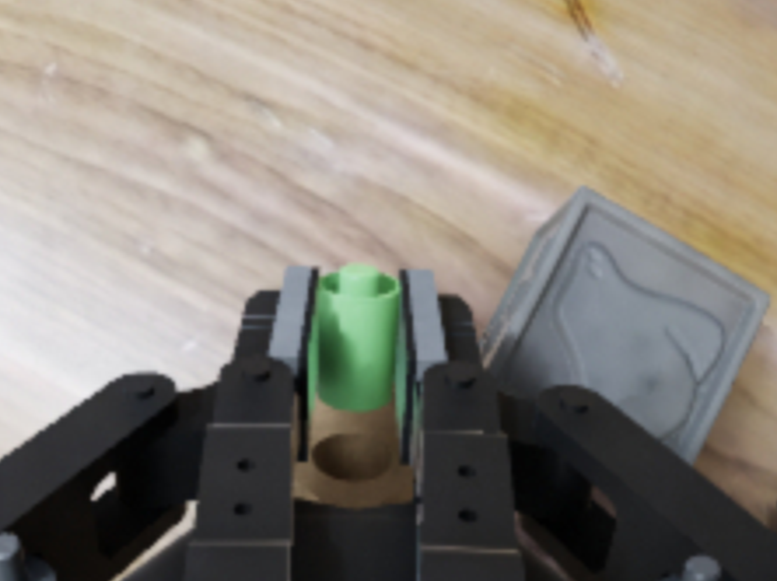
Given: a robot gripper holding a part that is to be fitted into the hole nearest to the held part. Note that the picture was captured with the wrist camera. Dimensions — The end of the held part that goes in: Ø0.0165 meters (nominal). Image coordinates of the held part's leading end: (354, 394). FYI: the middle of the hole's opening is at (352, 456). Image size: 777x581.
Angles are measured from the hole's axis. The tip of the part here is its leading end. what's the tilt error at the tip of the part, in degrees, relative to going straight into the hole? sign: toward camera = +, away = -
+7°
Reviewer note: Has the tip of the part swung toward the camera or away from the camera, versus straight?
The tip has swung 7° toward the camera.
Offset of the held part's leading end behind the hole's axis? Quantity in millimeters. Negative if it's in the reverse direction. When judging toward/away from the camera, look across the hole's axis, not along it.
-1.6
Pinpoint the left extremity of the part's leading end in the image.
(316, 393)
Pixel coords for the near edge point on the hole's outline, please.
(350, 481)
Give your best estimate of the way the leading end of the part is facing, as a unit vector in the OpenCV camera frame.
[-0.03, 0.89, 0.46]
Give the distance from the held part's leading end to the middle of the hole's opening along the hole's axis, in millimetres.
16.8 mm
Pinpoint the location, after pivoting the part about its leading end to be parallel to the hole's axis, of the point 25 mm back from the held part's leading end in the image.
(360, 285)
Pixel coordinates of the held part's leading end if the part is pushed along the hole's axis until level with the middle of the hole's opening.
(350, 460)
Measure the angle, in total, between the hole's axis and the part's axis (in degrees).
7°
